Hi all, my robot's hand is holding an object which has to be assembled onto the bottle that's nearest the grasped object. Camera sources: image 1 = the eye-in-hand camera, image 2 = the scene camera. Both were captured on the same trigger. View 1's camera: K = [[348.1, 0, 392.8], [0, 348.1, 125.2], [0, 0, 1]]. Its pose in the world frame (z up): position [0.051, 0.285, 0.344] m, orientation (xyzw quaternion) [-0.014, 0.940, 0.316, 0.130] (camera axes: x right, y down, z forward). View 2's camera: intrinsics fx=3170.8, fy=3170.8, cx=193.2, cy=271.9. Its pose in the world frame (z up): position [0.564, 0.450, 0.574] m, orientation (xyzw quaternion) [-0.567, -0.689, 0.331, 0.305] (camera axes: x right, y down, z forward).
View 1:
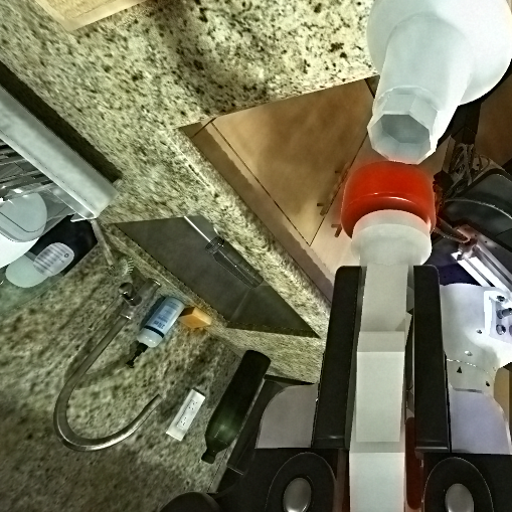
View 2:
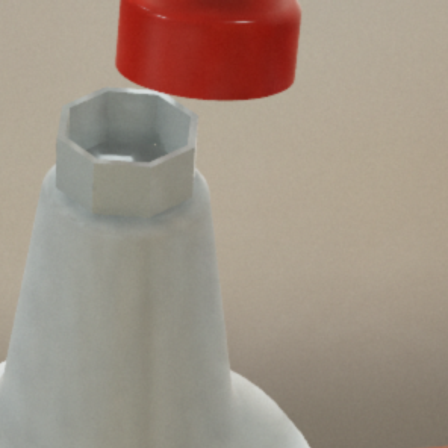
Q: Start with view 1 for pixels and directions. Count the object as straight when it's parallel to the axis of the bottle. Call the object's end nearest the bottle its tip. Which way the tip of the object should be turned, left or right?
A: It should be turned to the right.

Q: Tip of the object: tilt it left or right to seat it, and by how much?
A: Right by 13.3°

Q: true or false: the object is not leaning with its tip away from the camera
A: false

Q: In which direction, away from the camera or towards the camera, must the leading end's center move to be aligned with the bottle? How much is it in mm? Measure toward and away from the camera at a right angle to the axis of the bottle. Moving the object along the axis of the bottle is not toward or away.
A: Towards, 13.8 mm

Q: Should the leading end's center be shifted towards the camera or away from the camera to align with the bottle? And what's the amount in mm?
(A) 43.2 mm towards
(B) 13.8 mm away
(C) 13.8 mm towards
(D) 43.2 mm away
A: C
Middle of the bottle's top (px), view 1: [400, 138]
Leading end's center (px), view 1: [388, 193]
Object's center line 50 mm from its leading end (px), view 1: [384, 339]
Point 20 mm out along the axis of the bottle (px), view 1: [386, 175]
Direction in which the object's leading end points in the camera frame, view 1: [0.01, -0.60, 0.80]
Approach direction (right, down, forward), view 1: [0.25, -0.59, 0.77]
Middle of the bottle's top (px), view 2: [128, 126]
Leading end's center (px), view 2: [205, 69]
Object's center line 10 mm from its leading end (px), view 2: [209, 17]
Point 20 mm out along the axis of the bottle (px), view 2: [131, 35]
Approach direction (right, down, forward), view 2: [-0.04, 0.80, 0.59]
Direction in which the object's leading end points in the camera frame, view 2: [-0.08, 0.92, 0.38]
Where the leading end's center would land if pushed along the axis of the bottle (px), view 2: [201, 140]
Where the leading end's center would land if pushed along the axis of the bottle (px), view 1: [398, 165]

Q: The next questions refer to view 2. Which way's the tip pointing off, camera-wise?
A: Toward the camera.

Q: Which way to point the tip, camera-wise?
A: Away from the camera.
